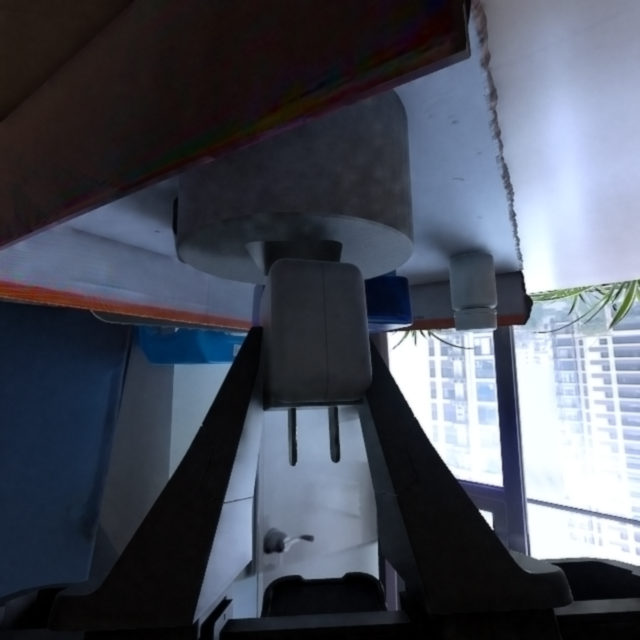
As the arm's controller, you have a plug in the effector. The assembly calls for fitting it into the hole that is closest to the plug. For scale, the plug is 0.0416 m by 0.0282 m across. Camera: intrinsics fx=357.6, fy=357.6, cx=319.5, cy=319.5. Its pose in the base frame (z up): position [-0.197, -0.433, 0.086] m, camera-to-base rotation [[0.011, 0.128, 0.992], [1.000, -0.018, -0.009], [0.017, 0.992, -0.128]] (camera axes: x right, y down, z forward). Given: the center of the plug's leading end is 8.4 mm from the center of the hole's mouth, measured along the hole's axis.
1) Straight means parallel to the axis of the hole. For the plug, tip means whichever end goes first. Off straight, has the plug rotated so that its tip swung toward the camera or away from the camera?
Away from the camera

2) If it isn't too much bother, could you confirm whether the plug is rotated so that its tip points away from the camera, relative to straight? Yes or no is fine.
Yes

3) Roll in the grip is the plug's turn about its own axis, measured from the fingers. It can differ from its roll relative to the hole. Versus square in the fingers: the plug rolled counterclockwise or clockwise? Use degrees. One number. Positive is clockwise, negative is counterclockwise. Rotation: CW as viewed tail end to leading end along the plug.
15

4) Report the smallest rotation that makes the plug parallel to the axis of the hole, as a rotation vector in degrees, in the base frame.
[2, 9, 0]

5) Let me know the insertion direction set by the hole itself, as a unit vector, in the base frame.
[0.00, 0.00, -1.00]

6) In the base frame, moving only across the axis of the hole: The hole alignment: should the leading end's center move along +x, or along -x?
+x

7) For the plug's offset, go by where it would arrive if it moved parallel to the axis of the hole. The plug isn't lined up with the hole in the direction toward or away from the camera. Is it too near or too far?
Too near

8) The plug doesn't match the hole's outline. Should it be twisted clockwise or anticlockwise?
anticlockwise

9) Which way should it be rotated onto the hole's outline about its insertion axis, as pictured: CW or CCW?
CCW

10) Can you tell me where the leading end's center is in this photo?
(305, 279)

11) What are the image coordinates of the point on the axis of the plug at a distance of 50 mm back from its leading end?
(311, 432)

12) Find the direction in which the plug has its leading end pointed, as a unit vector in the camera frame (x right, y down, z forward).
[-0.04, -0.96, 0.28]

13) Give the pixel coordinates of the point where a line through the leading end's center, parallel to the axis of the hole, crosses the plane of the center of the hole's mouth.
(305, 255)
